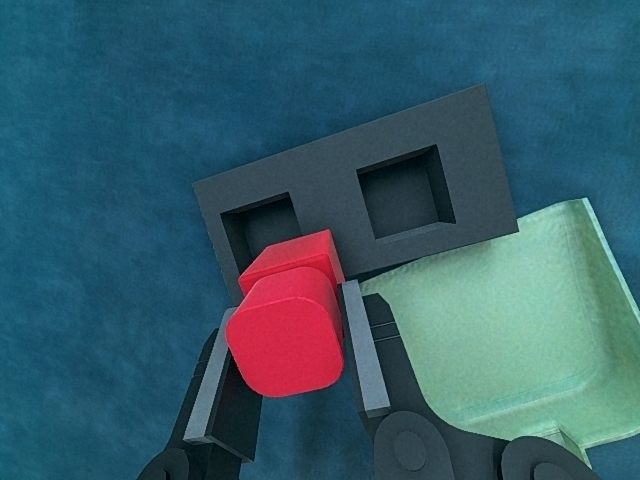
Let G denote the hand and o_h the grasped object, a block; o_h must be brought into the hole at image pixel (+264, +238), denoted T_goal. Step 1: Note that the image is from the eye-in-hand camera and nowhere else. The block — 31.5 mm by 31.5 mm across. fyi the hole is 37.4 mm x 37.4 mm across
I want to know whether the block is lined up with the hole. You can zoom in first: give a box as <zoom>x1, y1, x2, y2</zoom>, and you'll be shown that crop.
<zoom>130, 80, 440, 390</zoom>
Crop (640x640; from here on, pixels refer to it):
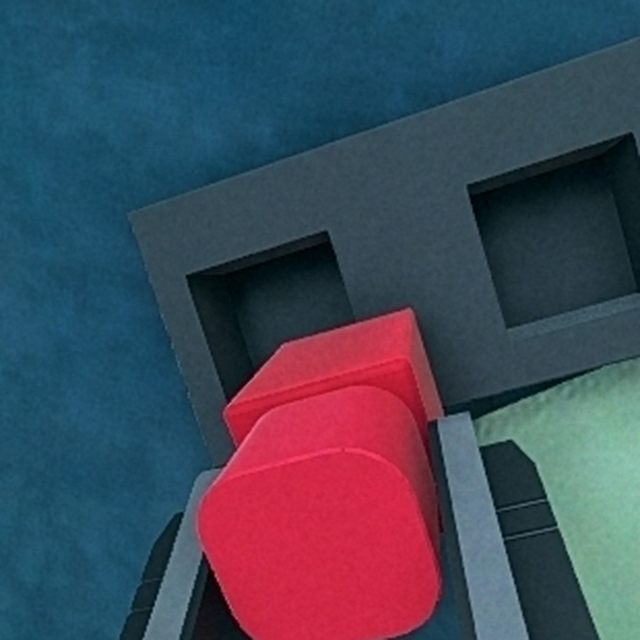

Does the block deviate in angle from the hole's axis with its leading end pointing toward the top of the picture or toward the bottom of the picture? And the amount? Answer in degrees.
Up, 8°

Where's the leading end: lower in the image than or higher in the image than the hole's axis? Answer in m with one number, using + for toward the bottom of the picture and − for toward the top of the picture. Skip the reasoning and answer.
0.0136

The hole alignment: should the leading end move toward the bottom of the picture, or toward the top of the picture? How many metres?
Up, 0.0136 m

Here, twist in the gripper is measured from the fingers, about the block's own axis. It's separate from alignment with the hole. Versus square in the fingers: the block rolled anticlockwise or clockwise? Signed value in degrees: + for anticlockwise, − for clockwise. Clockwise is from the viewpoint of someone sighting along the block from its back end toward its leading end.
1

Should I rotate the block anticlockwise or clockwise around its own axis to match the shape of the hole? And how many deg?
0°

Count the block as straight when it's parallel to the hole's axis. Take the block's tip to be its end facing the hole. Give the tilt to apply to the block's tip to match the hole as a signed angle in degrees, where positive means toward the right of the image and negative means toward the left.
+3°

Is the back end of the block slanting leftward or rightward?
It slants rightward.

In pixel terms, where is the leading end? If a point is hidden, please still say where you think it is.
[366, 388]

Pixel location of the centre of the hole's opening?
[278, 327]

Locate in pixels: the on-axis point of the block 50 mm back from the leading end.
[329, 520]

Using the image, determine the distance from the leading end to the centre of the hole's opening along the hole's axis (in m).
0.0041 m

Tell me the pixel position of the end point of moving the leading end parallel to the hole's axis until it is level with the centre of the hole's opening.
[368, 384]
